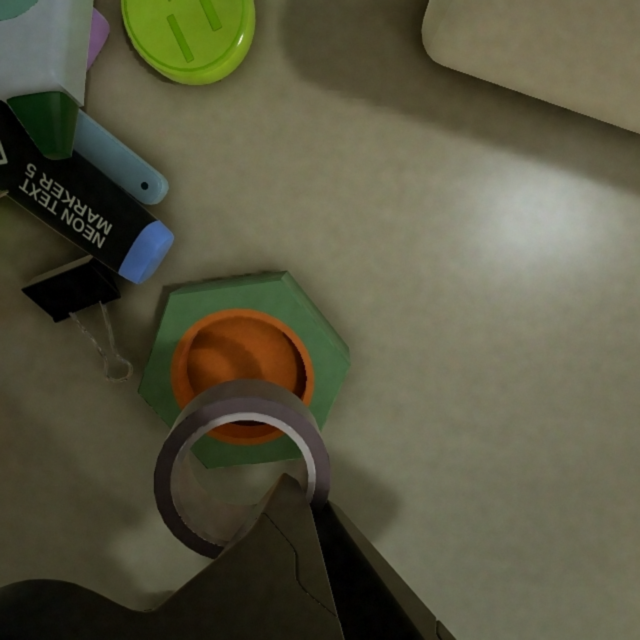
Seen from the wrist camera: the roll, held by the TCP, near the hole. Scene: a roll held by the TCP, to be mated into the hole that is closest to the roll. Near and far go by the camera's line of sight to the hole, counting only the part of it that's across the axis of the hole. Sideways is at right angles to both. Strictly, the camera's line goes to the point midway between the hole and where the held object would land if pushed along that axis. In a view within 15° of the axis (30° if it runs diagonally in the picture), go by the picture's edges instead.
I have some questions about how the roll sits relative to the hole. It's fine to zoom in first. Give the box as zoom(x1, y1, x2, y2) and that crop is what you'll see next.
zoom(50, 260, 430, 640)
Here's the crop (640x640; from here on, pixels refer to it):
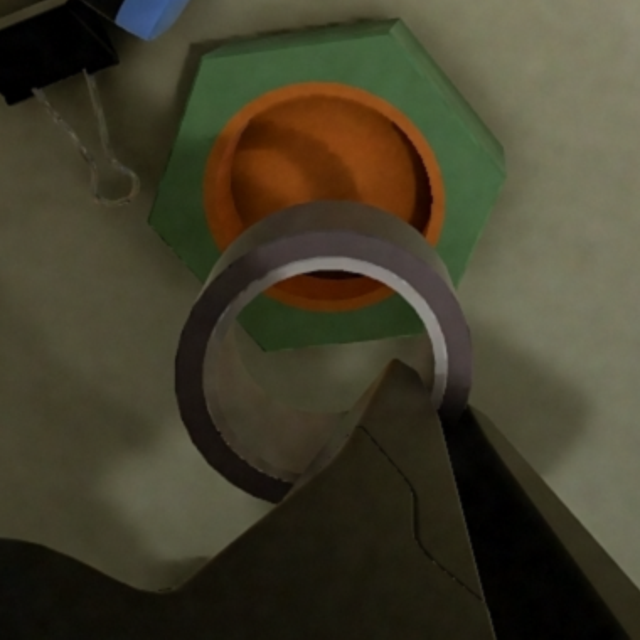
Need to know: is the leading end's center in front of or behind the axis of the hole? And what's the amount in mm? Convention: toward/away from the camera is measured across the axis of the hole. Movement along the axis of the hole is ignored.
behind, 0.8 mm
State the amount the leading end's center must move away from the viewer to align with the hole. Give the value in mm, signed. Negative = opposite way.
-0.8
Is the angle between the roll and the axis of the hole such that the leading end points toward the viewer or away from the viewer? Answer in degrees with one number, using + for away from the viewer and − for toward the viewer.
9
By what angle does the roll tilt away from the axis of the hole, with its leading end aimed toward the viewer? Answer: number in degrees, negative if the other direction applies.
-9
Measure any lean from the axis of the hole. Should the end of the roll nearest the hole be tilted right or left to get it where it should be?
right
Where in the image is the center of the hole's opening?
[323, 200]
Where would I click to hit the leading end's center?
[330, 324]
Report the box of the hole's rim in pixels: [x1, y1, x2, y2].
[215, 94, 431, 300]
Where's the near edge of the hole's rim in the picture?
[366, 104]
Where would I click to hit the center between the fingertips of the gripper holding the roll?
[426, 406]
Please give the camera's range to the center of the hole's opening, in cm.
15.0 cm
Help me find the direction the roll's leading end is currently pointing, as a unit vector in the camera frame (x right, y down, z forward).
[-0.13, -0.12, 0.98]
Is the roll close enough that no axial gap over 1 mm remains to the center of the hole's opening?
no
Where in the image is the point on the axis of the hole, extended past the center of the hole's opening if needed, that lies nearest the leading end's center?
[271, 293]
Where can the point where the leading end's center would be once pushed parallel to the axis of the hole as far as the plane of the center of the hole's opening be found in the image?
[367, 225]
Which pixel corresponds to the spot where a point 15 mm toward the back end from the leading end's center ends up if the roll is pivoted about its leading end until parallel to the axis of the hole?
[308, 385]
